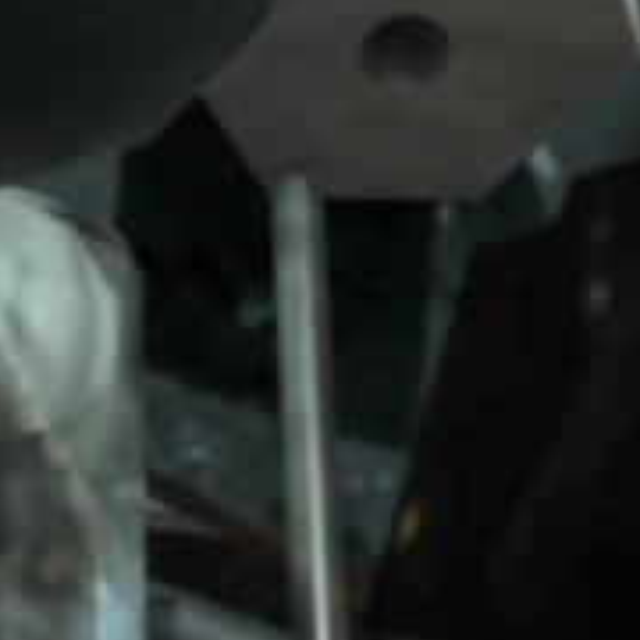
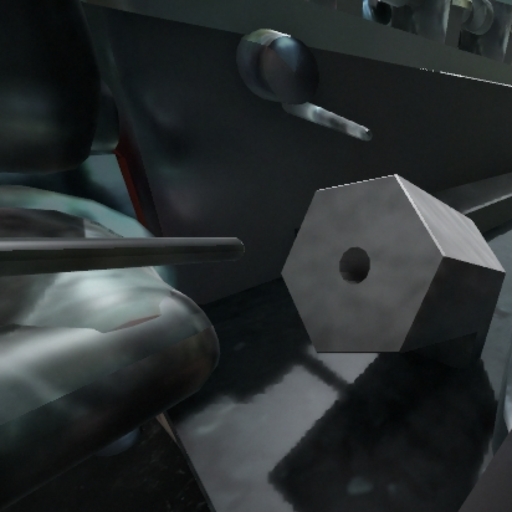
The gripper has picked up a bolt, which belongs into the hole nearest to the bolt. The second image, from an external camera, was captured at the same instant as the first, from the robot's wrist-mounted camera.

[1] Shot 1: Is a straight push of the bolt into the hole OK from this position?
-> Not yet. Swing the bolt's rear end 10° to the near side, pivoting on its leading end. Move the bolt 10.3 mm right and 4.2 mm to the far side. Then guide it straight in.
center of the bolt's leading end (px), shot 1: (296, 185)
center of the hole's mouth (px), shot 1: (405, 52)
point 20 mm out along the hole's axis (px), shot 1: (418, 216)
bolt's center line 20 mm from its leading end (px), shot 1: (307, 397)
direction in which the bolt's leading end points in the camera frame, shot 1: [-0.02, -0.96, 0.28]
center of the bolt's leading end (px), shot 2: (237, 248)
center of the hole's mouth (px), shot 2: (354, 265)
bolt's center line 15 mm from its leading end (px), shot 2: (138, 252)
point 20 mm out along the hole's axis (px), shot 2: (276, 255)
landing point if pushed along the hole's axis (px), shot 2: (316, 259)
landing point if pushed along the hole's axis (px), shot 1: (291, 29)
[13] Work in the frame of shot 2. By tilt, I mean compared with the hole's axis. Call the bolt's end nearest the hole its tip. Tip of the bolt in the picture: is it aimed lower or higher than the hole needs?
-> higher
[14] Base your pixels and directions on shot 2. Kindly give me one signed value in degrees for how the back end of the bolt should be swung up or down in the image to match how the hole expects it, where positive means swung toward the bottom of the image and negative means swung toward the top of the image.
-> -9°
